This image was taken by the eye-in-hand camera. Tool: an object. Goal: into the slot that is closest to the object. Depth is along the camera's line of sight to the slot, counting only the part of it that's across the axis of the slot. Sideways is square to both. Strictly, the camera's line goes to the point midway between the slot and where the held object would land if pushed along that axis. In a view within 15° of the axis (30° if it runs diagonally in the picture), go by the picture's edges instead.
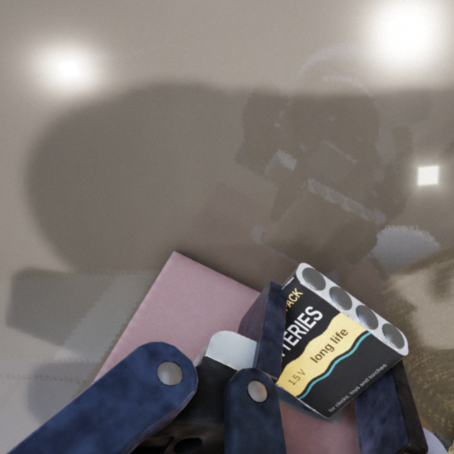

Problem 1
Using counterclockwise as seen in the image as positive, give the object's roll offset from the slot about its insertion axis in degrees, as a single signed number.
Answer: -12
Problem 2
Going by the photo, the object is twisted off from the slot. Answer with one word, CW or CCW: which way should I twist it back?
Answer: CCW
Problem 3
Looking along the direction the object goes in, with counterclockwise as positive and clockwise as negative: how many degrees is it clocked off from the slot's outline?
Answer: -12°
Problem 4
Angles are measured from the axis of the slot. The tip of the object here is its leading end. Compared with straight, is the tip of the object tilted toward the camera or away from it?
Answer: The tip is tilted 2° toward the camera.
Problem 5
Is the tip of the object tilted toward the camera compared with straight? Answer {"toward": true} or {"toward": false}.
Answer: {"toward": true}
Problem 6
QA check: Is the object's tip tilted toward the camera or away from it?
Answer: The tip is tilted 2° toward the camera.
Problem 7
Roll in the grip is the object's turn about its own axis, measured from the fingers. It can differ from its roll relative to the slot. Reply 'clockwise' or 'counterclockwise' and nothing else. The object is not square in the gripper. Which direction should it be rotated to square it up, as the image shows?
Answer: counterclockwise
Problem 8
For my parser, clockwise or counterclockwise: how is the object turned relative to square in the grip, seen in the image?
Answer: clockwise
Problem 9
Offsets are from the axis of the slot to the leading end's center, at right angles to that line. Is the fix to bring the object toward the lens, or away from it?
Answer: Toward the lens, 1.7 mm.
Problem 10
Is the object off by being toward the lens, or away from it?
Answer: Away from the lens, 1.7 mm.
